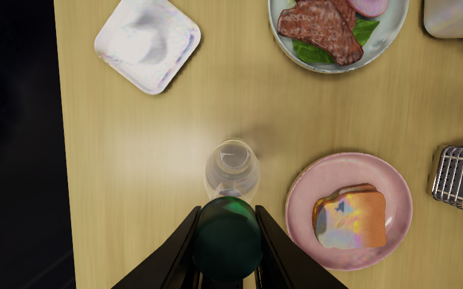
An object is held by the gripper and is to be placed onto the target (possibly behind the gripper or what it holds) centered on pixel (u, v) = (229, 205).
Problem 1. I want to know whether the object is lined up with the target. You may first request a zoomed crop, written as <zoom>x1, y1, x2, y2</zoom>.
<zoom>180, 160, 280, 260</zoom>
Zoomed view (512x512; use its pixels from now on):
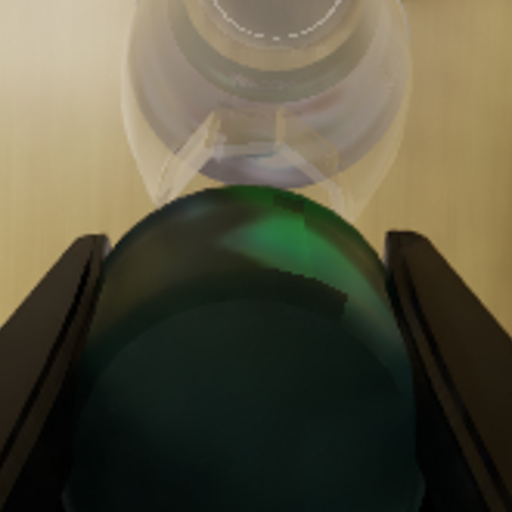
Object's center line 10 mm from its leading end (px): [243, 401]
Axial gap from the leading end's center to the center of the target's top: 24.7 mm
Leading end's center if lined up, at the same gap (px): [240, 343]
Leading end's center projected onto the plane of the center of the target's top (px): [252, 233]
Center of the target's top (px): [251, 233]
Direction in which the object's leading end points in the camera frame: [-0.04, -0.07, 1.00]

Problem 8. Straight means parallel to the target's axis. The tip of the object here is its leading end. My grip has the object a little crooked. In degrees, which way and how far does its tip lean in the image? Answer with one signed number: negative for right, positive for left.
4°
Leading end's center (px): [242, 342]

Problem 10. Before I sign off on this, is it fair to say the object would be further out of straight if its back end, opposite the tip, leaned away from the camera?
No
